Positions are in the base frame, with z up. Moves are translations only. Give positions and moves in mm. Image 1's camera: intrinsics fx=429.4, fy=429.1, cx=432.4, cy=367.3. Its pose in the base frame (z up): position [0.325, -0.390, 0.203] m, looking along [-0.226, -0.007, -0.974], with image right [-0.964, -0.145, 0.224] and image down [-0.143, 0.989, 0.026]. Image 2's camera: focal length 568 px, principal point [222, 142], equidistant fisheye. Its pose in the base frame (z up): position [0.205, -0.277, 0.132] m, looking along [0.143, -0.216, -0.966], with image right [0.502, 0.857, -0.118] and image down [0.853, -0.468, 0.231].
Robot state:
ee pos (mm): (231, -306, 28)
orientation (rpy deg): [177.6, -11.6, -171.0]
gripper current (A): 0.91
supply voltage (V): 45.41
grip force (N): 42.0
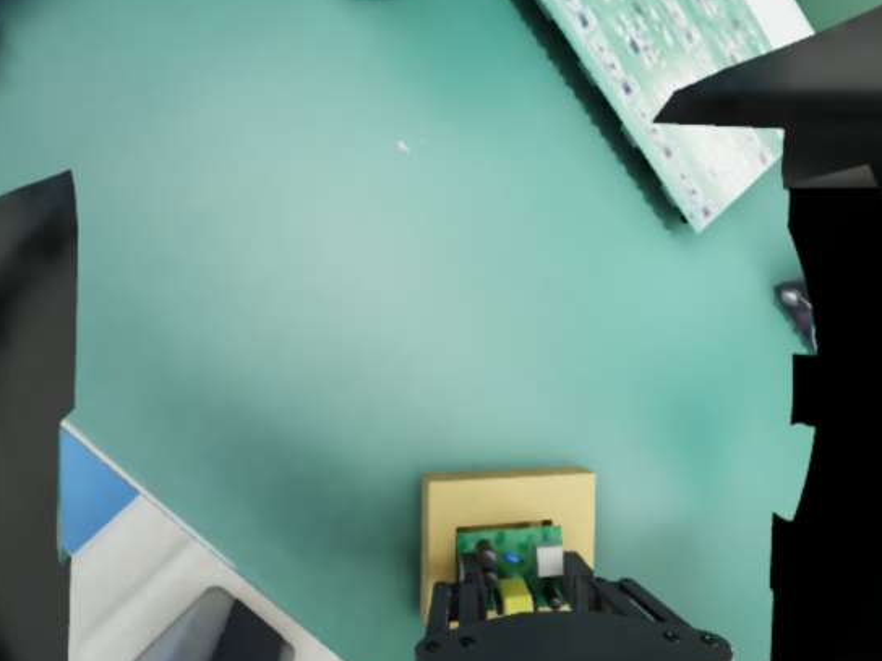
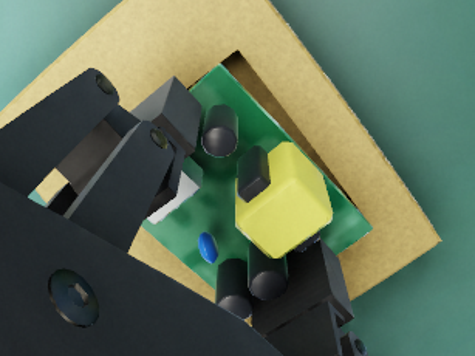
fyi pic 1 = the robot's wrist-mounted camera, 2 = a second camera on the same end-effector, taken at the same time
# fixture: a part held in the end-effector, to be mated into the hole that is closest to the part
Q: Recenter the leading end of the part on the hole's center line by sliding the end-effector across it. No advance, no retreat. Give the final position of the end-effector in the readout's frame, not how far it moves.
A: (231, -306, 28)
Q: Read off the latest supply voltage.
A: 45.41 V
